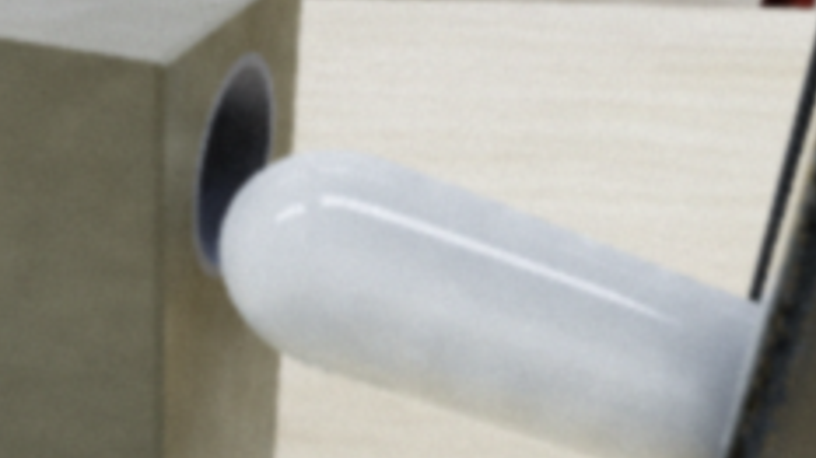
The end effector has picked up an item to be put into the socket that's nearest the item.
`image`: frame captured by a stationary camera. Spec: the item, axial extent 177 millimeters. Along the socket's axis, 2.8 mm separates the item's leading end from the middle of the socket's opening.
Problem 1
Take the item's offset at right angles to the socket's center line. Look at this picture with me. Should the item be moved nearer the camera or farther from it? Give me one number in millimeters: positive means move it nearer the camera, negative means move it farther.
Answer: -8.6 mm
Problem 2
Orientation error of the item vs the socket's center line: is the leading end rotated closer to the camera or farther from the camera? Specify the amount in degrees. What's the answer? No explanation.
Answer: 0 deg
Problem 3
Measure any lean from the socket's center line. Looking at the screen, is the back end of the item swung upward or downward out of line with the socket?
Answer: downward
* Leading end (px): [229, 218]
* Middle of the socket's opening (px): [236, 166]
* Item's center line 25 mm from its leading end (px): [637, 364]
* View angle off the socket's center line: 73 deg
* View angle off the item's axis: 73 deg
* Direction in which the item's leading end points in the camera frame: [-0.92, -0.33, 0.22]
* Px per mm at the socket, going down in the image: 14.9
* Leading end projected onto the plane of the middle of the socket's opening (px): [185, 210]
